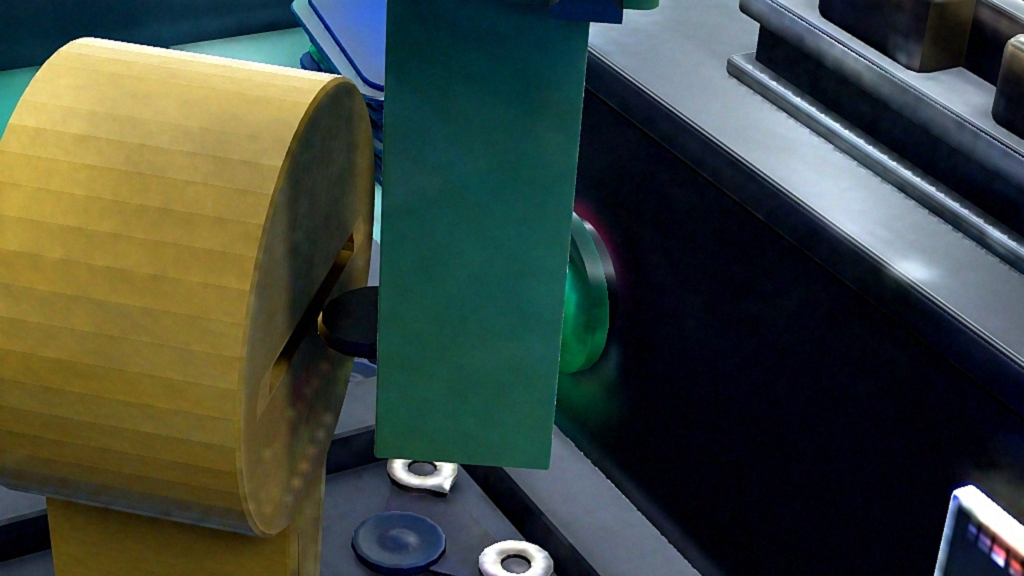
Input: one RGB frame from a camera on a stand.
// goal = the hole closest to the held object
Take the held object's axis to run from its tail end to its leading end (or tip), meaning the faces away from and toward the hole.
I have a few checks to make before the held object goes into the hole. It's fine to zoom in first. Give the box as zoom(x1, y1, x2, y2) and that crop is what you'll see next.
zoom(160, 120, 490, 450)
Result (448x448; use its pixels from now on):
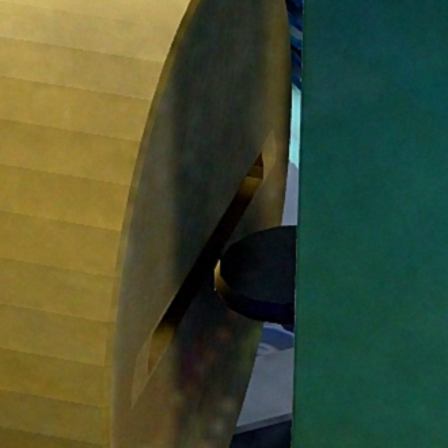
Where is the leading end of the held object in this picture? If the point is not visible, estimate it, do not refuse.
(214, 268)
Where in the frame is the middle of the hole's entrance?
(209, 255)
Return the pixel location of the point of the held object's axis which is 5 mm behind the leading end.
(258, 271)
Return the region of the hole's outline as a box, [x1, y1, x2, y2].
[147, 145, 264, 377]
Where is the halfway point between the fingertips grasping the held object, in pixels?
(426, 302)
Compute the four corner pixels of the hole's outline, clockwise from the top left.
(264, 145), (263, 179), (147, 377), (148, 341)
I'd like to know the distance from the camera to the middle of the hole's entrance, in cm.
30.8 cm
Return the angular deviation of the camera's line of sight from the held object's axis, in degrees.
78.3°
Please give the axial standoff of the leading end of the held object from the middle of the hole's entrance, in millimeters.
1.3 mm
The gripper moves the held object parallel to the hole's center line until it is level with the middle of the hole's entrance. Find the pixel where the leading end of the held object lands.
(203, 266)
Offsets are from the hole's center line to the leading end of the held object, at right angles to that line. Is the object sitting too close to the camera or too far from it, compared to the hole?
Too close
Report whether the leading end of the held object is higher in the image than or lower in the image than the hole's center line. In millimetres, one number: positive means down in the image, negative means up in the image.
1.4
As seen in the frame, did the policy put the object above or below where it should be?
Below
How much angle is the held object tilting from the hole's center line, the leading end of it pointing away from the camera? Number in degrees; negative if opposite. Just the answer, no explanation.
-1.9
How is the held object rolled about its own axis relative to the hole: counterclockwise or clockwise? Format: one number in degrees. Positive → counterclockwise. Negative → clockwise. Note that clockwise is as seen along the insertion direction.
1.2
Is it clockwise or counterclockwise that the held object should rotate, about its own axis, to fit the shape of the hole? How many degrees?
clockwise, 1.2°
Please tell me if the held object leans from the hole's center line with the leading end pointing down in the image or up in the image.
down
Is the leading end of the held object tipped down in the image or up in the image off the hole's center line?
down
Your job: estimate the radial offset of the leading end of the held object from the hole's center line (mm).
2.4 mm
